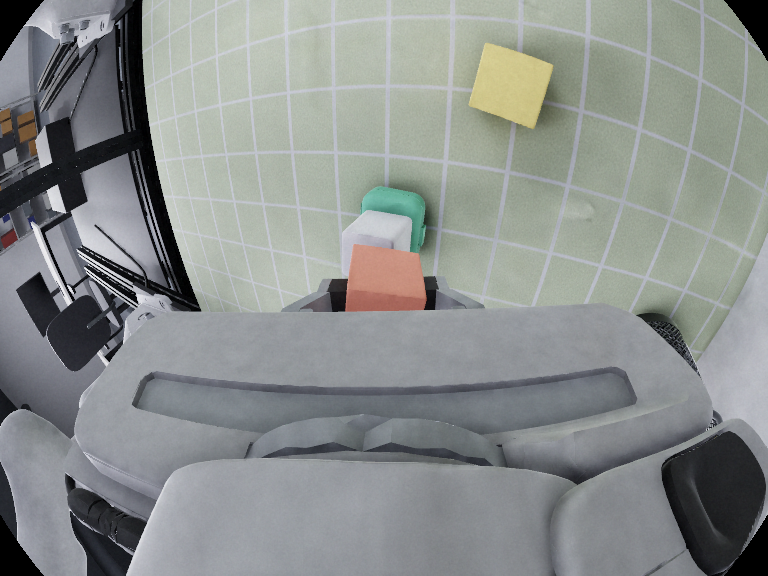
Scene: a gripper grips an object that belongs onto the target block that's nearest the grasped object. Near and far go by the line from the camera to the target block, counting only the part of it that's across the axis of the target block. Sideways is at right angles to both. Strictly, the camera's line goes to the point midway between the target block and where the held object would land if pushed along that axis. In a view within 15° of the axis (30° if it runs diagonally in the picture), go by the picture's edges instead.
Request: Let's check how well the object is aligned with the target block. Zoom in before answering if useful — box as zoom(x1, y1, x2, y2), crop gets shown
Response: zoom(340, 150, 510, 320)
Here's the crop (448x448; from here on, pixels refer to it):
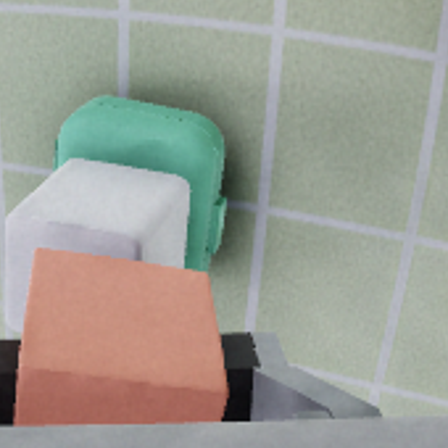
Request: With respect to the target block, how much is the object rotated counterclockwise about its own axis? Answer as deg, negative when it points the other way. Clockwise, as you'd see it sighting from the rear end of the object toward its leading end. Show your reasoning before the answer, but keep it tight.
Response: Across its leading end, its midline runs from (27, 317) to (192, 338)
Matched to the target block, that would run from (27, 326) to (194, 329)
So it's rolled about 8° clockwise
Answer: -8
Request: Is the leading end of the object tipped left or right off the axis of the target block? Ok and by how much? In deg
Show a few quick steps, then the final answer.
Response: Leading end at (110, 327)
20 mm back along its center line: (108, 395)
If it were straight, that would be at (70, 381)
The difference has a component of 37.6 px right
At about 5.32 px/mm, that's 37.6 / 5.32 = 7.1 mm
Its rear end leans asin(7.1 / 20) = 21° that way, so its leading end points left
Answer: Left, 21 degrees
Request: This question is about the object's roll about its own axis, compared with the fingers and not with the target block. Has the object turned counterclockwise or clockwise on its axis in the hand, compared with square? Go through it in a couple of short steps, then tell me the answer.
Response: Across its leading end, its midline runs from (27, 317) to (192, 338)
Square in the fingers, that would run from (27, 329) to (194, 326)
So it's rolled about 10° clockwise
Answer: Clockwise
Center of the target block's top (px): (67, 288)
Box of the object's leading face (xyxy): [22, 246, 210, 398]
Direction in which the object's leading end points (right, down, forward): [0.02, -0.66, 0.75]
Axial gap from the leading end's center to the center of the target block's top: 10.8 mm
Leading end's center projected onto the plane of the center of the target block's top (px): (129, 303)
